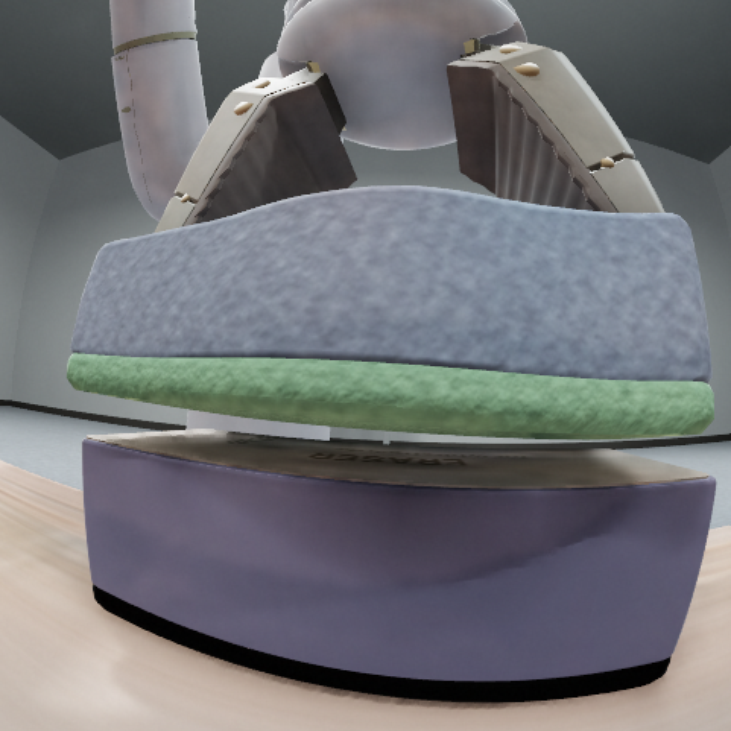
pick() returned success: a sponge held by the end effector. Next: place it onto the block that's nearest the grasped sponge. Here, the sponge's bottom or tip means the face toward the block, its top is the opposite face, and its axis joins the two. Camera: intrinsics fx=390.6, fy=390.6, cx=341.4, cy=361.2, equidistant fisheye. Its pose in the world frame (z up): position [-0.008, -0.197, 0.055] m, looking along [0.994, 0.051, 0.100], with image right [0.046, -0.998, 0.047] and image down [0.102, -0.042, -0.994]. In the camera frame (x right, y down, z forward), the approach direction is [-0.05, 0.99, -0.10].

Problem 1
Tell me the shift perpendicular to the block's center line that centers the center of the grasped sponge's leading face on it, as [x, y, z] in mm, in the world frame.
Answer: [2.2, -1.7, 0.0]
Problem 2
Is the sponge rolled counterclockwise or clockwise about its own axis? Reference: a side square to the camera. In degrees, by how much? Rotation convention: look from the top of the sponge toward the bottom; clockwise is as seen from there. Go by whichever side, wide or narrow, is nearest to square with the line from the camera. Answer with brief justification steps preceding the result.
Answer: Across its bottom, its midline runs from (175, 407) to (646, 438)
Square to the camera, that would run from (142, 401) to (617, 439)
So it's rolled about 14° clockwise
Answer: Clockwise, 14 degrees
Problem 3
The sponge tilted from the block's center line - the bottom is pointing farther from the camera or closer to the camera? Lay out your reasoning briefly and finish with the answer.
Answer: If it were straight, the sponge would be seen about 86° from end-on
It's seen about 91° from end-on
Its top leans 91 - 86 = 5° farther from the camera, so its bottom points closer to the camera
Answer: Closer
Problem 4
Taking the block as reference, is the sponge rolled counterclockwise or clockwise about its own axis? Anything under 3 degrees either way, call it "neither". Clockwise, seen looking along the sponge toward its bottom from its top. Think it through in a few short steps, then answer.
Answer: Across its bottom, its midline runs from (175, 407) to (646, 438)
Matched to the block, that would run from (161, 405) to (636, 438)
So it's rolled about 6° clockwise
Answer: Clockwise
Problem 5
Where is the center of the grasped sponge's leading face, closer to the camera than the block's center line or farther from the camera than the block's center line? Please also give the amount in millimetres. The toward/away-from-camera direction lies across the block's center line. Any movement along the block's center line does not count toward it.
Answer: Unclear from this view: probably between 9.0 mm closer and 1.0 mm farther. I'd look again from closer, or from another side.
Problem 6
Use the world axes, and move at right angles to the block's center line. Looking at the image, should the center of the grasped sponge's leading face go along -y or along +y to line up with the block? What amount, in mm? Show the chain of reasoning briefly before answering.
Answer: Move right ≈ 1.5 mm, along [-0.06, -1.00, 0.00]
Move farther from the camera ≈ 2.3 mm, along [1.00, -0.06, 0.00]
y: 1.5 × -1.0 + 2.3 × -0.06 = -1.6 mm
Answer: -y, 1.6 mm
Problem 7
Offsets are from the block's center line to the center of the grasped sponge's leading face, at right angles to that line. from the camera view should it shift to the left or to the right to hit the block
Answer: to the right
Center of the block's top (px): (385, 456)
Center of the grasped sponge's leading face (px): (379, 428)
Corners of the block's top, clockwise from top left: (73, 434), (208, 427), (608, 446), (730, 476)
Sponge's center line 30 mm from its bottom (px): (388, 293)
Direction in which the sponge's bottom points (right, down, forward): [-0.09, 0.98, -0.18]
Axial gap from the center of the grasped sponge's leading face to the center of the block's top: 6.2 mm
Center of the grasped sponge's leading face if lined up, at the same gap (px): (386, 428)
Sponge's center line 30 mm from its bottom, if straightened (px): (384, 289)
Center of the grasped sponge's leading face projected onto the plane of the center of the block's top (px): (377, 457)
